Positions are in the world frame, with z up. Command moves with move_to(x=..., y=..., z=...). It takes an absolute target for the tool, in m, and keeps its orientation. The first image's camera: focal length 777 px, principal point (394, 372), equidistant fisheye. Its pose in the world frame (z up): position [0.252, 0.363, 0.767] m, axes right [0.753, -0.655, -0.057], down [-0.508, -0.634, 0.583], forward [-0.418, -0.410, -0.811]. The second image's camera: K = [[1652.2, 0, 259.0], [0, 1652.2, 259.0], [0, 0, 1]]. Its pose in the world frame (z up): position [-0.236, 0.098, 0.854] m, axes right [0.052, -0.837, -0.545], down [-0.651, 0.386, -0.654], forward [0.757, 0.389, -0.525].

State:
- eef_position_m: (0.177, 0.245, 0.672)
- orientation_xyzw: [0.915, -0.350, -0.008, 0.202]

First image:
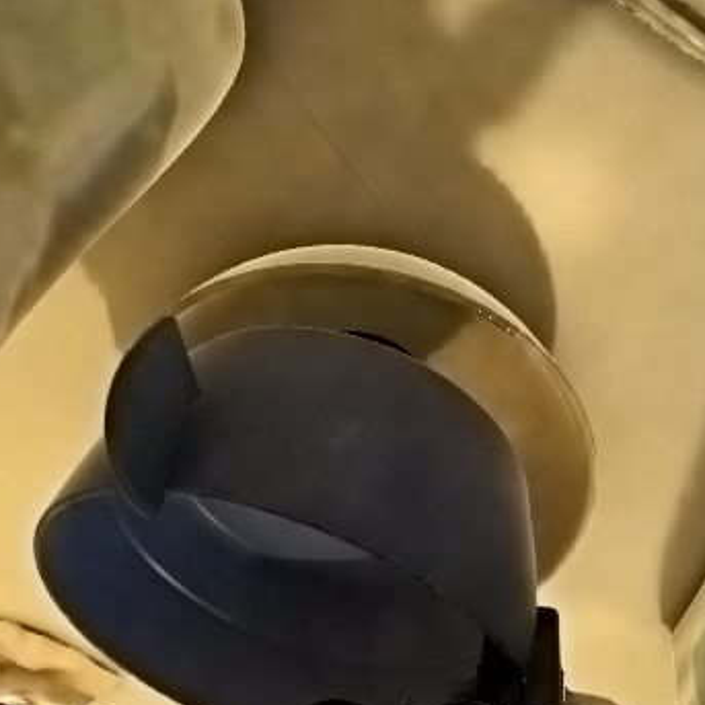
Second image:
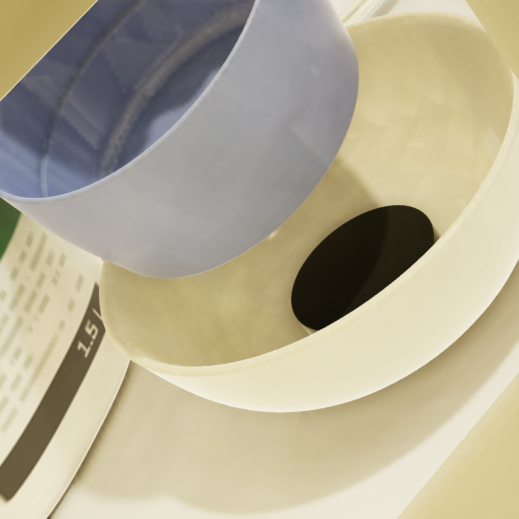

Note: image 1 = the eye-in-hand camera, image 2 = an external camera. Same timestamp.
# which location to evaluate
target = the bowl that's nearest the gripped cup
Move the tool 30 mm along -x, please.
move_to(x=0.147, y=0.245, z=0.672)
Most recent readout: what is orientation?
[0.915, -0.350, -0.008, 0.202]
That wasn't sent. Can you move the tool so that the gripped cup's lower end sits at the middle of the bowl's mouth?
move_to(x=0.163, y=0.229, z=0.657)
